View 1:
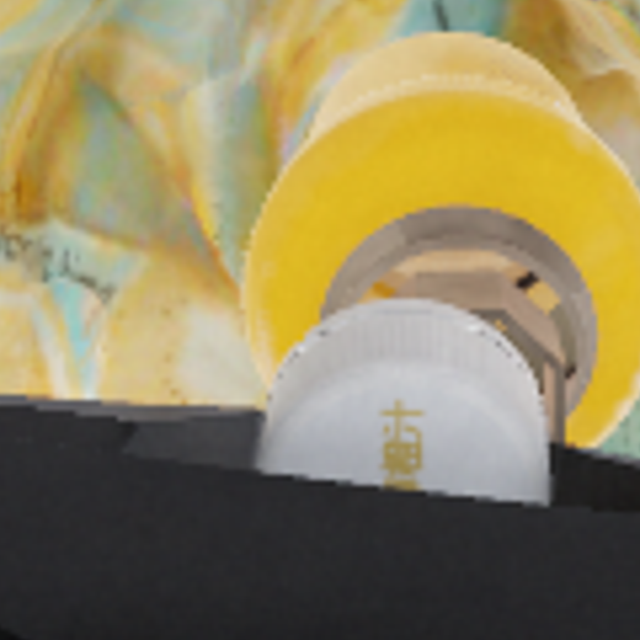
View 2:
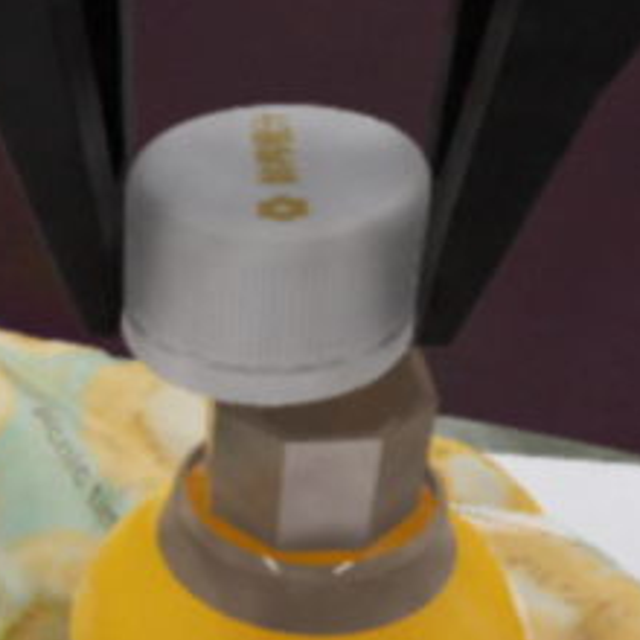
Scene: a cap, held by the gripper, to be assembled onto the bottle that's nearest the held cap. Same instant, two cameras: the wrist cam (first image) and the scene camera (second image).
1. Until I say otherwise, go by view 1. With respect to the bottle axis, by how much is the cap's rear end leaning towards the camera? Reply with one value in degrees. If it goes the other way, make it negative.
-1.3
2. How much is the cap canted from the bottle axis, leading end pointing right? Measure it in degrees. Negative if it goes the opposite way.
0.1
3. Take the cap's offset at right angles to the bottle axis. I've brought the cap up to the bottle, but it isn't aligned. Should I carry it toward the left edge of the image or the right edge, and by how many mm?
The right edge, 7 mm
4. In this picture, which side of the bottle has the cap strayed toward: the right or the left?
It has strayed toward the left.
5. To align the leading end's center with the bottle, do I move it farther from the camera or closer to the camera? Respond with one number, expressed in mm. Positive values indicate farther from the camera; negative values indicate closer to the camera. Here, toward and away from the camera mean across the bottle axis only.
1
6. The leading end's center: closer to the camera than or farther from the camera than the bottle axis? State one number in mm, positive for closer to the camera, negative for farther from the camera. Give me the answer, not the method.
1
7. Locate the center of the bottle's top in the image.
(461, 409)
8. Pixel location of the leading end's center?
(404, 429)
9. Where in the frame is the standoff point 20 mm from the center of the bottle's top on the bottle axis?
(466, 481)
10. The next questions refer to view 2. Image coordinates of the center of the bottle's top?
(318, 378)
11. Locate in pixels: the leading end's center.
(263, 323)
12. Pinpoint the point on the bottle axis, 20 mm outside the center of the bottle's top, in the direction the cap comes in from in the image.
(336, 218)
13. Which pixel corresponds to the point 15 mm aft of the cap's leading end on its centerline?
(272, 200)
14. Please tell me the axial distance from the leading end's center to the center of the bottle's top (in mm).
7 mm
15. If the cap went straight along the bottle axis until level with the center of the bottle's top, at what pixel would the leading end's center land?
(259, 376)
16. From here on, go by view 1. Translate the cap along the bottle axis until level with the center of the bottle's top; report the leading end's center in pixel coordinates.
(404, 405)
